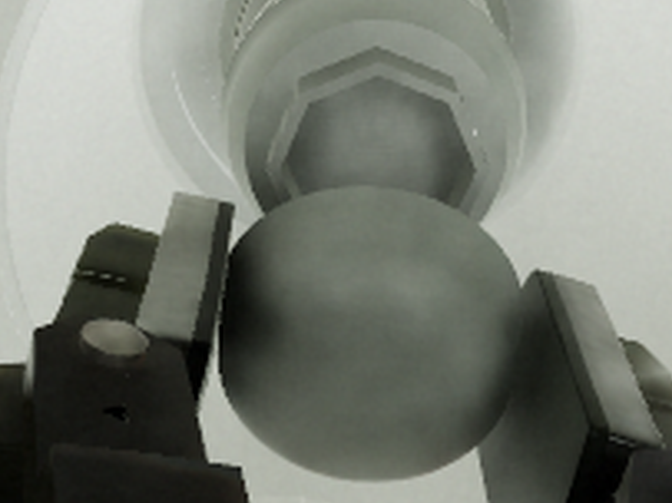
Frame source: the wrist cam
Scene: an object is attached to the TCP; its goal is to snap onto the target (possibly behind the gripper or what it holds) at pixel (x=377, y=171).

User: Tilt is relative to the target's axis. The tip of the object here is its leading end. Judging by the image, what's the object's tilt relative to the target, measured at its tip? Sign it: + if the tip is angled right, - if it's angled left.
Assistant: 6°
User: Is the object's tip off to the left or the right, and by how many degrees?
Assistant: The right, 6°
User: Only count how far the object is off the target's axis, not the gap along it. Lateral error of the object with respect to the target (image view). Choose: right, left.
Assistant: Left
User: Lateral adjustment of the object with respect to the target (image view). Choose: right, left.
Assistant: Right
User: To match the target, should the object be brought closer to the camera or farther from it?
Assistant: Closer
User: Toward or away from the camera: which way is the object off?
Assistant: Away from the camera
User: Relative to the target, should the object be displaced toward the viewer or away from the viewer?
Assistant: Toward the viewer
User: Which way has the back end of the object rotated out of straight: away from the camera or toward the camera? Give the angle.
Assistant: Away from the camera, 18°
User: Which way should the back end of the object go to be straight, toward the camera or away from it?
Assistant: Toward the camera, by 18°.
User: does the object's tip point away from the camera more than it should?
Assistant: no
